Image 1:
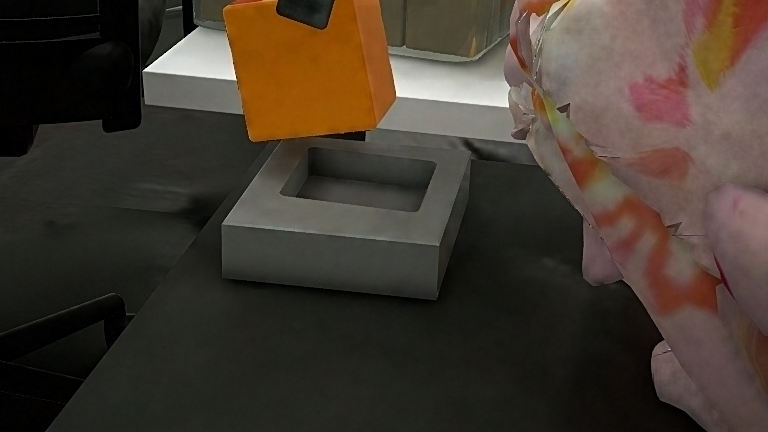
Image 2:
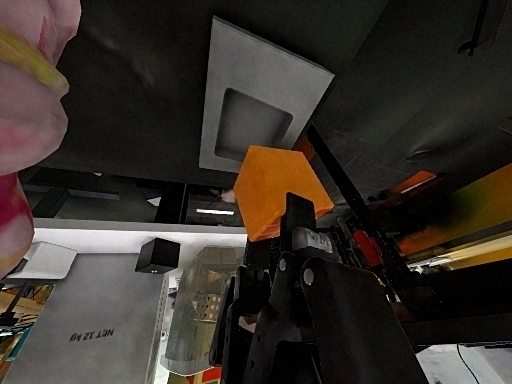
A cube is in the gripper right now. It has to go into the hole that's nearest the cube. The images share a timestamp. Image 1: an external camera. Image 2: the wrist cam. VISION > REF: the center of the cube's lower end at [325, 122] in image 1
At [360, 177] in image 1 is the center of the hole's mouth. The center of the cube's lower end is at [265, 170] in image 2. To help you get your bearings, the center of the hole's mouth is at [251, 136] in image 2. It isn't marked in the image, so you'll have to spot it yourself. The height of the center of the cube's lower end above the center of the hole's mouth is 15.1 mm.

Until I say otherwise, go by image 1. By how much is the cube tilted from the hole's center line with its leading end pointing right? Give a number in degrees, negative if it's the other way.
11

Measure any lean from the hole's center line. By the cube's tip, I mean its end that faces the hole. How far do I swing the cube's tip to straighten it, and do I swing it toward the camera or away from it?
7°, away from the camera

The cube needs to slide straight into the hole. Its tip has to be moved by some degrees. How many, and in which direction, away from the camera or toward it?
7 degrees, away from the camera.

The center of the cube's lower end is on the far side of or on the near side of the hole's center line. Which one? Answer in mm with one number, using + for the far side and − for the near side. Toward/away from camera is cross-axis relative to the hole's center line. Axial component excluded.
24.9

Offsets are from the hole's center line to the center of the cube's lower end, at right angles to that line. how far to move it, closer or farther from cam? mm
closer, 24.9 mm
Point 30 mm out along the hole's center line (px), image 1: [362, 107]
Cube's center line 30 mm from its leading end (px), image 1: [313, 51]
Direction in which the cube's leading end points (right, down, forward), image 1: [0.16, 0.95, 0.26]
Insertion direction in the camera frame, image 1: [-0.03, 0.92, 0.38]
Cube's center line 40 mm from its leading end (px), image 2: [281, 207]
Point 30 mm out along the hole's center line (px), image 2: [256, 159]
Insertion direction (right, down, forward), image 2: [-0.14, -0.78, 0.62]
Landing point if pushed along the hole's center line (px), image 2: [262, 159]
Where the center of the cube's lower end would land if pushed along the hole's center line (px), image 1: [325, 155]

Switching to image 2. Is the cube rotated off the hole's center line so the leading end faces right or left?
Left

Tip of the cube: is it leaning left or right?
Left.
